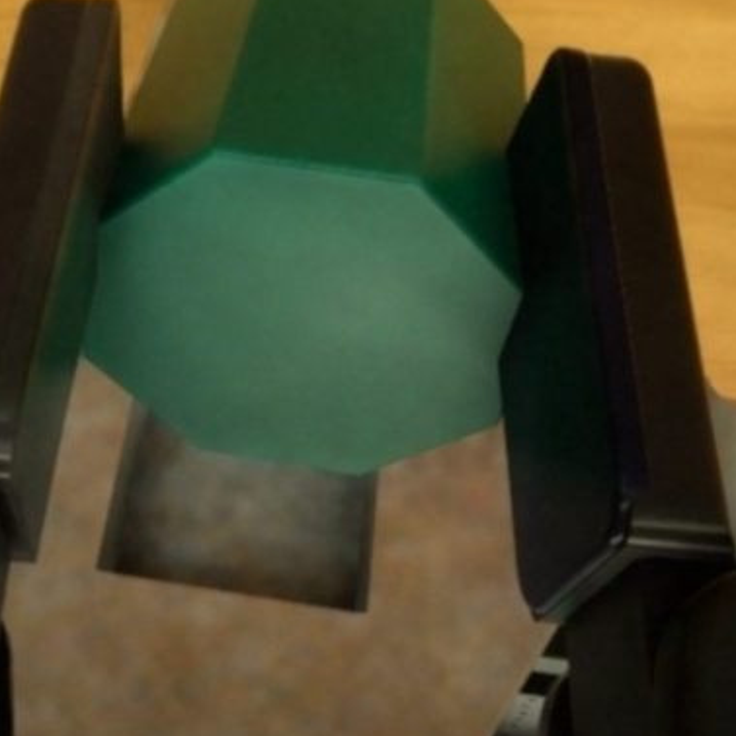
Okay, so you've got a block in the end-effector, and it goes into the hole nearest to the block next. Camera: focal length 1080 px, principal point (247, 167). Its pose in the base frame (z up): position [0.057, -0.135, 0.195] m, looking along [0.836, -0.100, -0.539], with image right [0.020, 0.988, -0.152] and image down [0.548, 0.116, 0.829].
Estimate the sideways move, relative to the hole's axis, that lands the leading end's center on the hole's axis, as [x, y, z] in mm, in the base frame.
[-0.2, -5.0, -3.6]
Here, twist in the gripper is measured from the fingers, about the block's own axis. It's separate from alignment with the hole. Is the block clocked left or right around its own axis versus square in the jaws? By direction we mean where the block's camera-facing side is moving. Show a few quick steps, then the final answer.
Across its leading end, its midline runs from (219, 305) to (387, 331)
Square in the fingers, that would run from (218, 312) to (387, 323)
So it's rolled about 6° left
So: Left
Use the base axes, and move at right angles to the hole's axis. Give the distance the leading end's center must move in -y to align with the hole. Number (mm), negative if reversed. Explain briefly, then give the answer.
Move right ≈ -4.8 mm, along [0.04, 1.00, -0.04]
Move away from the camera ≈ 3.8 mm, along [0.00, -0.04, -1.00]
y: -4.8 × 1.0 + 3.8 × -0.04 = -5.0 mm
So: +5.0
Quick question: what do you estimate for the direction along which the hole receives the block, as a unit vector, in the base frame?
[1.00, -0.04, 0.00]
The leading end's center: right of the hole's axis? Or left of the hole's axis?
Right
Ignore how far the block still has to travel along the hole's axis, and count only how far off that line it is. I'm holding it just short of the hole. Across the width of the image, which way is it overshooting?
To the right.
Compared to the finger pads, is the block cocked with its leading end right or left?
Right
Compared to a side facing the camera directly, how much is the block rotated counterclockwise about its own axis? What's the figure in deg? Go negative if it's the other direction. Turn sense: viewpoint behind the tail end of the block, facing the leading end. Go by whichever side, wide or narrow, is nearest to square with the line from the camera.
-2
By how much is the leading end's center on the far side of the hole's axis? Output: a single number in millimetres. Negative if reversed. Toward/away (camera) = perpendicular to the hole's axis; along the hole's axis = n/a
-3.8
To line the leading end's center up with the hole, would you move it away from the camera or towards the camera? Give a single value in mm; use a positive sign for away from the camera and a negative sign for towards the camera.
+3.8
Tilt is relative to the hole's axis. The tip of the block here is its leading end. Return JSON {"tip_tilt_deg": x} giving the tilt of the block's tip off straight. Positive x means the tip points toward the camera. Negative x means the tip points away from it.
{"tip_tilt_deg": 17}
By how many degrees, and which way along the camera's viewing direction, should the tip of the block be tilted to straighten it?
17° away from the camera
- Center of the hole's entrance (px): (250, 455)
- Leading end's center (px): (302, 317)
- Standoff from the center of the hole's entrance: 60.5 mm
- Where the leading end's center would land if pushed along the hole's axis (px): (278, 483)
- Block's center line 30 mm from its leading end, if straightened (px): (324, 168)
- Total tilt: 17 degrees
